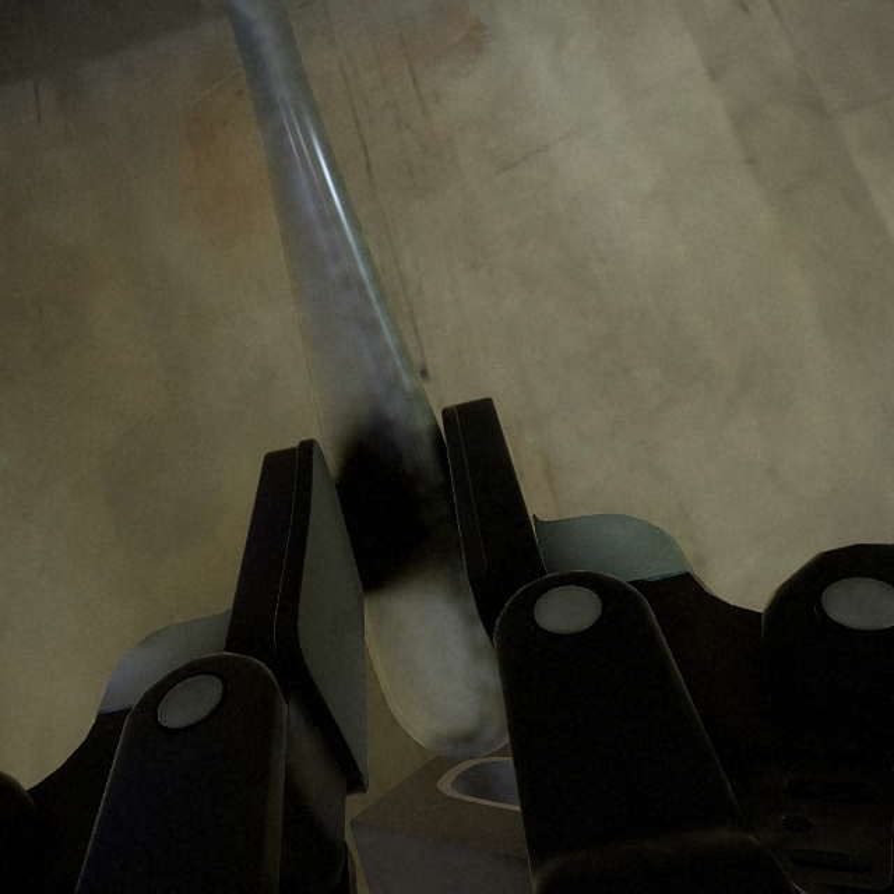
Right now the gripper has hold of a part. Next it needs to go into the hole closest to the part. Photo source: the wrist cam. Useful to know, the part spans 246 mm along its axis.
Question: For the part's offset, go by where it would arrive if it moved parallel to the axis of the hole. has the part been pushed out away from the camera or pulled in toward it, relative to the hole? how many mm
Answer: pushed out away from the camera, 1.4 mm

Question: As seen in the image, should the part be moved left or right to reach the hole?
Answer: Right

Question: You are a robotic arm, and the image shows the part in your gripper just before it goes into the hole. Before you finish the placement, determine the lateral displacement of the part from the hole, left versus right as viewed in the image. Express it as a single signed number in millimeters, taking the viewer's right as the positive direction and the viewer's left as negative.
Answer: -7.5 mm
